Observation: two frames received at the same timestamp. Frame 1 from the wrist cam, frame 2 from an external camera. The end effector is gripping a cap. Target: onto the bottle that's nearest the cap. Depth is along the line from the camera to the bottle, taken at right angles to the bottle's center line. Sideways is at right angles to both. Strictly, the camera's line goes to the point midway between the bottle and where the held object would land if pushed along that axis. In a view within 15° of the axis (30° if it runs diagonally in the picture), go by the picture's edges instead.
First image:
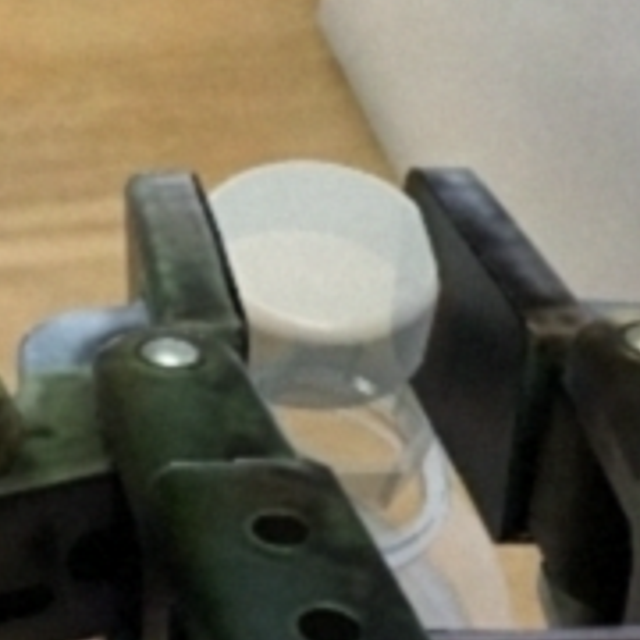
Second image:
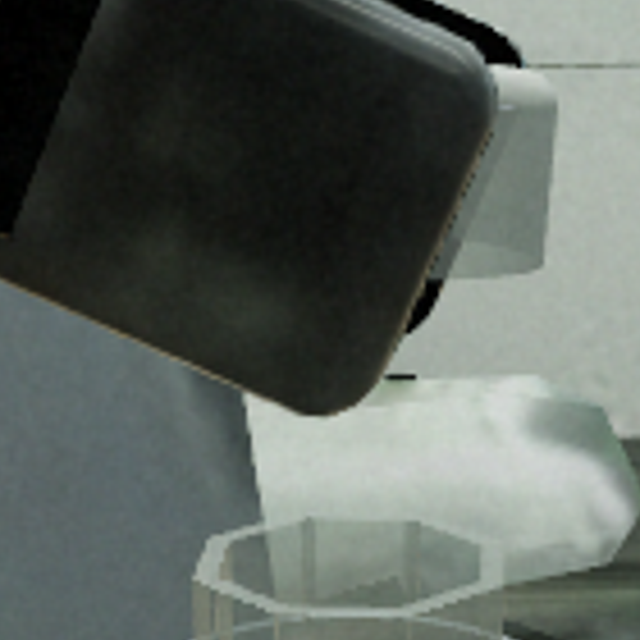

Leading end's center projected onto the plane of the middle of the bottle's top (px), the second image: (342, 513)
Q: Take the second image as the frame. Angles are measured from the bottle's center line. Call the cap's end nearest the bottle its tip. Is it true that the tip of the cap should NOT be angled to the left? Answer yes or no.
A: yes
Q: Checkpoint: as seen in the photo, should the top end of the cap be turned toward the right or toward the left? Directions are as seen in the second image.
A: left
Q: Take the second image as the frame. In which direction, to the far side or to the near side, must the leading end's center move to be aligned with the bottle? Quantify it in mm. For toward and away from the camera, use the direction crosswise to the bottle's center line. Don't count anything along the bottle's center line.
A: 9 mm to the near side
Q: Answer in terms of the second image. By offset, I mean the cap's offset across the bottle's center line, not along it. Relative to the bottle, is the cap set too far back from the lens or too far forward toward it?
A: Too far back from the lens, 9 mm.
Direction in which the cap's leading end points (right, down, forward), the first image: [0.04, 0.73, 0.68]
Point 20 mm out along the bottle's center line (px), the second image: (350, 236)
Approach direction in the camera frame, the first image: [-0.05, 0.69, 0.72]
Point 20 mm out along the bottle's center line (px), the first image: (393, 288)
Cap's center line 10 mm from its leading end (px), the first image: (315, 247)
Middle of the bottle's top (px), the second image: (351, 560)
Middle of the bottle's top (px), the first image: (348, 402)
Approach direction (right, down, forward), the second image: [0.03, 0.92, 0.39]
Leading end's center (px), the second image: (341, 250)
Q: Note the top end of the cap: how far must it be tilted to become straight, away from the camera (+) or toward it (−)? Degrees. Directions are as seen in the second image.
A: -5°
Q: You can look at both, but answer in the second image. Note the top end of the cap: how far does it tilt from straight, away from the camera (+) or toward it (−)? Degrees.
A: 5°
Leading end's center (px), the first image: (303, 315)
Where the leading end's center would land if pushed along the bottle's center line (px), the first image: (270, 413)
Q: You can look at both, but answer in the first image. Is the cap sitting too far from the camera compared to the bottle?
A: No
